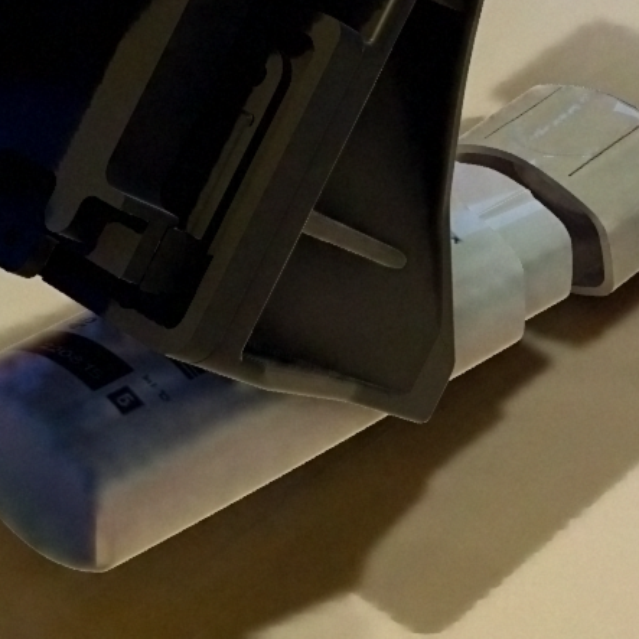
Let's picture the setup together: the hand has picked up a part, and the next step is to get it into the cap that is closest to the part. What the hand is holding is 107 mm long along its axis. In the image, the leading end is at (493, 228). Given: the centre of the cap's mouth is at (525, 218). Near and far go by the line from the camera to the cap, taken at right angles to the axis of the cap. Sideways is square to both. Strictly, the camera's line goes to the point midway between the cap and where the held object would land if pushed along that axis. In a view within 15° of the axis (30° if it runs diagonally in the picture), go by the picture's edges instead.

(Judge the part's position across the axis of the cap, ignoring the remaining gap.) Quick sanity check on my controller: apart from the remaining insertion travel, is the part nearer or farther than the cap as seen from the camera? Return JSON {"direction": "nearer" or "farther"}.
{"direction": "nearer"}
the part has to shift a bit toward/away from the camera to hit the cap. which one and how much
away, 3.0 mm
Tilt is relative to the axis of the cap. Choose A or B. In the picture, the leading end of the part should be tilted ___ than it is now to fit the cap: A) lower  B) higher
B
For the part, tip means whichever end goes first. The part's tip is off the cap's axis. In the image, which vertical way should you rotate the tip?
Up
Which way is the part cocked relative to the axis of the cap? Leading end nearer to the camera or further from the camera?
further
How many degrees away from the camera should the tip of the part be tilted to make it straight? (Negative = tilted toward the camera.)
-8°
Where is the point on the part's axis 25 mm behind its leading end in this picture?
(398, 278)
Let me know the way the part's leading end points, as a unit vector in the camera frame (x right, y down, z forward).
[0.71, -0.34, 0.62]
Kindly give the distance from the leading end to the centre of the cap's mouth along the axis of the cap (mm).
8.8
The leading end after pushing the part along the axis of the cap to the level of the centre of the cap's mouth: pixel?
(525, 205)
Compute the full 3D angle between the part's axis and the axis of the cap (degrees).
11
